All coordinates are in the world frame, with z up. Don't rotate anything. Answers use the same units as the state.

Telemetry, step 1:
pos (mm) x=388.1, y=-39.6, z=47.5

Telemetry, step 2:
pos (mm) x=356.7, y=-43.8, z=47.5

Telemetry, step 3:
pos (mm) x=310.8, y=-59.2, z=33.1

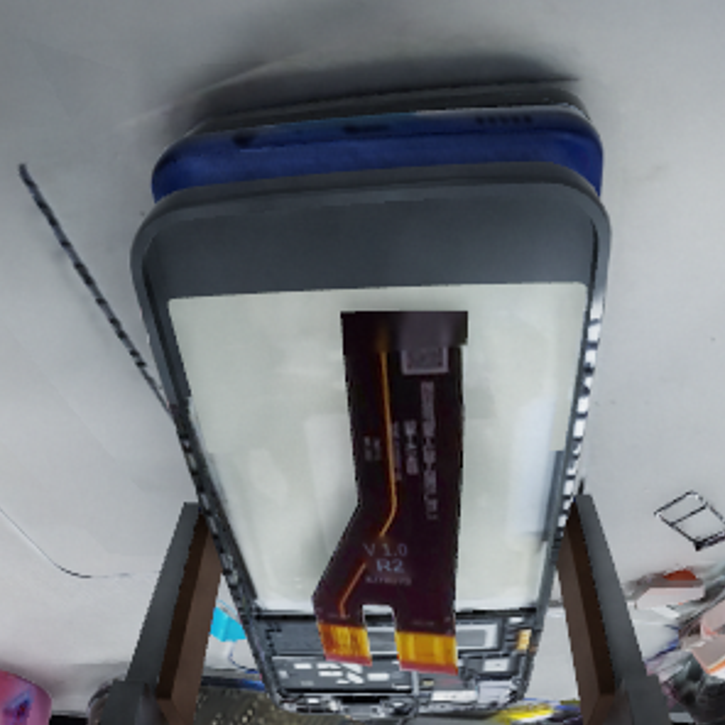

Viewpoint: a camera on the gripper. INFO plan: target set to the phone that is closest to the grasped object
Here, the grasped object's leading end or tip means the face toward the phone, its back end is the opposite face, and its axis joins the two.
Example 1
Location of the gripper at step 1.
x=388.1, y=-39.6, z=47.5
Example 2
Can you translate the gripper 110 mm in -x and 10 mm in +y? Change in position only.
x=-110.0, y=10.0, z=0.0
